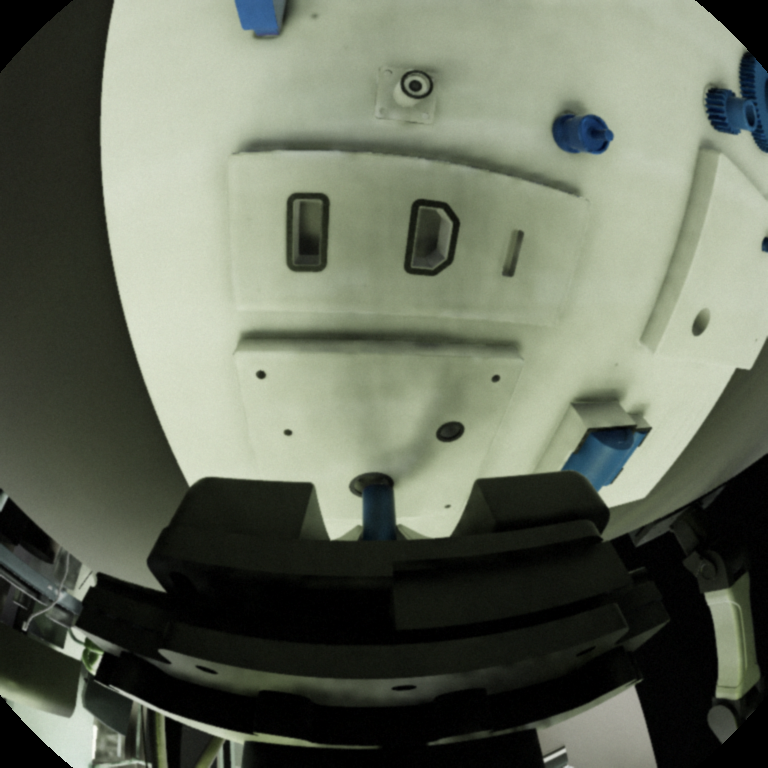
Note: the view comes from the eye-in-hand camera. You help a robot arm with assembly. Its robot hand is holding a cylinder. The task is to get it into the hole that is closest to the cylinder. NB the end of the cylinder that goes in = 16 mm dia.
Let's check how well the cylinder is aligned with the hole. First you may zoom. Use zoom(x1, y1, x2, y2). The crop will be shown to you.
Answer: zoom(320, 450, 430, 560)
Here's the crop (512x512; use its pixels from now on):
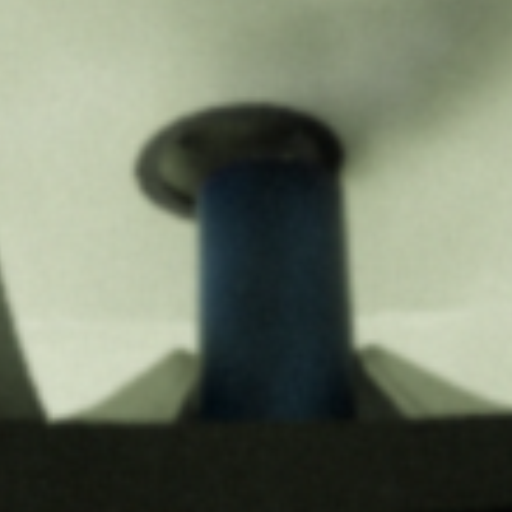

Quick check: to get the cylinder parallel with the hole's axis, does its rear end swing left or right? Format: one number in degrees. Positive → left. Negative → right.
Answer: -4

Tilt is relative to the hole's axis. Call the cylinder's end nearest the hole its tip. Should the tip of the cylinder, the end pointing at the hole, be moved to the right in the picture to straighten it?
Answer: No

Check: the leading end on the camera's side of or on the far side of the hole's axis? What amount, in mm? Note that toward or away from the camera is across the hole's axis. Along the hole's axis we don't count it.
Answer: far side, 3.6 mm

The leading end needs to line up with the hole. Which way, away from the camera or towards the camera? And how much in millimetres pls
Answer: towards, 3.6 mm

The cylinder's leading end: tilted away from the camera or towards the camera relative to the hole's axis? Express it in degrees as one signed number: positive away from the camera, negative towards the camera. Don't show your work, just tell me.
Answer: 0
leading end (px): (271, 194)
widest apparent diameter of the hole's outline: 160 px
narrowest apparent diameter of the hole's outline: 92 px
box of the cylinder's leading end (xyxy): [197, 151, 345, 234]
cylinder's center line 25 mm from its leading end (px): (277, 397)
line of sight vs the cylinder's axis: 55 deg
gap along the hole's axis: 1.4 mm
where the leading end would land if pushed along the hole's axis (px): (270, 184)
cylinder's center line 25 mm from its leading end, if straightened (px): (296, 396)
